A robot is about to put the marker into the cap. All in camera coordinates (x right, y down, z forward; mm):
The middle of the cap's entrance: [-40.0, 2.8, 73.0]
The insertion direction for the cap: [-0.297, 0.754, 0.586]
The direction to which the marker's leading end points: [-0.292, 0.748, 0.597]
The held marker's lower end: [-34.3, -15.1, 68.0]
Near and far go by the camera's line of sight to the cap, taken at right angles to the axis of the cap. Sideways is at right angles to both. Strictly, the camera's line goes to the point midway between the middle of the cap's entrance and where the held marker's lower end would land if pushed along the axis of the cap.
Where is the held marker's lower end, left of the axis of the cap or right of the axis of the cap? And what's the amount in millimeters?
Right, 2.9 mm

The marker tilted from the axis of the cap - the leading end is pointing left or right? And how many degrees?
Right, 1 degree

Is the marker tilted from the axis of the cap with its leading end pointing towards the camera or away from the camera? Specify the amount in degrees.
Away, 1 degree

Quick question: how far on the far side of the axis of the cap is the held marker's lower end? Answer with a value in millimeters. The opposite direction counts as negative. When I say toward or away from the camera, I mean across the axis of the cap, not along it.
+6.3
